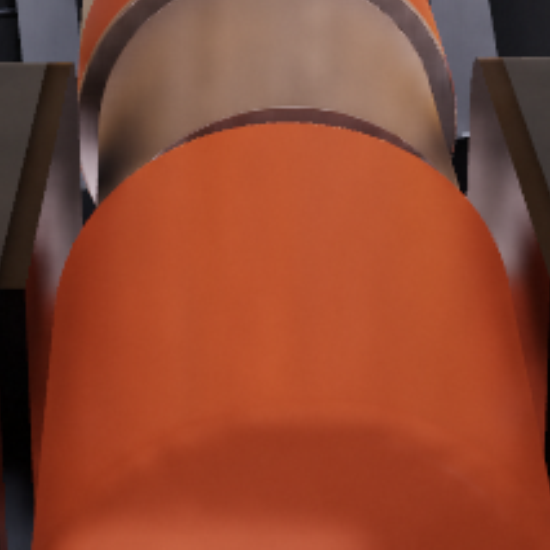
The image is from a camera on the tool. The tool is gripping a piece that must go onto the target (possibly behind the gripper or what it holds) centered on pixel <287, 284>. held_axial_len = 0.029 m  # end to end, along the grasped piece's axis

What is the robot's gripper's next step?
Swing the piece's rear end 4° to the near side, pivoting on its leading end. Move the piece 1 mm to the far side. Then guide it straight on.

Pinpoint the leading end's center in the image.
[284, 323]

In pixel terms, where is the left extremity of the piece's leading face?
[56, 348]

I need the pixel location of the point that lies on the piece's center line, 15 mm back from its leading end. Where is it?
[292, 475]

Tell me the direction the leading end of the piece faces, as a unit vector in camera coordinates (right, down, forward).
[-0.07, -0.42, 0.91]

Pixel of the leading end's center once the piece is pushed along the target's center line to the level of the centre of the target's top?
[278, 274]

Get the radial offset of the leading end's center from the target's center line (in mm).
1

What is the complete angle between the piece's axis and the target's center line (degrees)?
4
